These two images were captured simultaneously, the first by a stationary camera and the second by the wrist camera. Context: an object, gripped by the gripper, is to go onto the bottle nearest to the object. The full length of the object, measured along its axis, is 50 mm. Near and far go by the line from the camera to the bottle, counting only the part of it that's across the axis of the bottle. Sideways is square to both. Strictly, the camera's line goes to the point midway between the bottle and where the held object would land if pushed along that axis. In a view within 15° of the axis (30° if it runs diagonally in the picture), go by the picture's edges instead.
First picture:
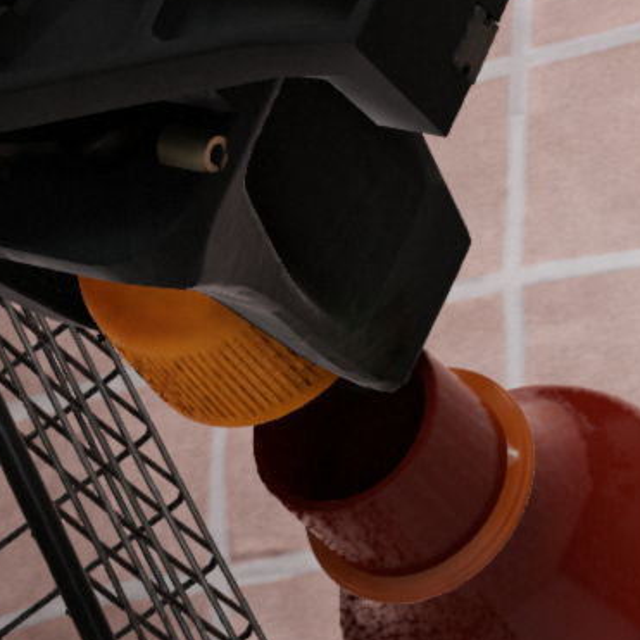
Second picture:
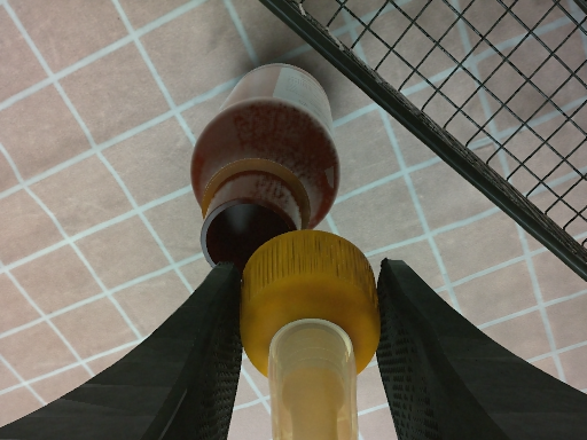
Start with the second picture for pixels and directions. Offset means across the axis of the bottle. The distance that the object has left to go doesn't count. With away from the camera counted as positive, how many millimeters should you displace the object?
-8.4 mm
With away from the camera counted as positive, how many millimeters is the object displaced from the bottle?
8.4 mm
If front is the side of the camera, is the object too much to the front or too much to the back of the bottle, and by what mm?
Too much to the back, 8.4 mm.
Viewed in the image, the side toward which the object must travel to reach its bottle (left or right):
Left
